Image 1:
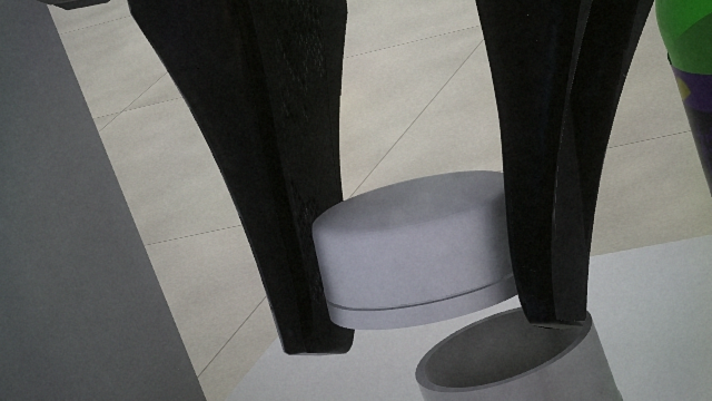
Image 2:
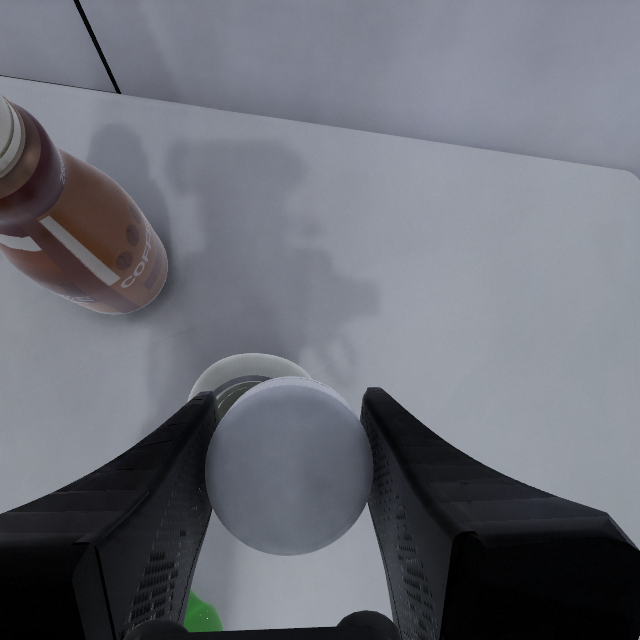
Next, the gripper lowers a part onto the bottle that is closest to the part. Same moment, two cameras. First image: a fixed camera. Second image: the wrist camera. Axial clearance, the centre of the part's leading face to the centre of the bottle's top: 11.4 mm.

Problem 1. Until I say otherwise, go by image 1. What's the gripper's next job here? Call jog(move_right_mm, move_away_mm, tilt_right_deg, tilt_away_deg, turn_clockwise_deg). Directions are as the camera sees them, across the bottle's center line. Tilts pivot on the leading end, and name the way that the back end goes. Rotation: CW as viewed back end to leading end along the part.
jog(8.2, -6.9, -7, -5, 0)
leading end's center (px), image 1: (434,292)
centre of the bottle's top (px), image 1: (503,346)
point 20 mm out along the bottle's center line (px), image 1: (467,246)
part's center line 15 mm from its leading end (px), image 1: (417,213)
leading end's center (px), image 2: (291,450)
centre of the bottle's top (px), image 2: (252,433)
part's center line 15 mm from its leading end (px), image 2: (290,468)
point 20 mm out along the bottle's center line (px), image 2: (251,442)
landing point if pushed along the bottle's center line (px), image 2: (288,445)
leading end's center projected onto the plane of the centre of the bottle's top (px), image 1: (455,348)

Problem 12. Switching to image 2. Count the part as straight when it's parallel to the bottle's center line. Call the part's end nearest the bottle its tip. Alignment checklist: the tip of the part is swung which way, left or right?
right

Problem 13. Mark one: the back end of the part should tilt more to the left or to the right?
right
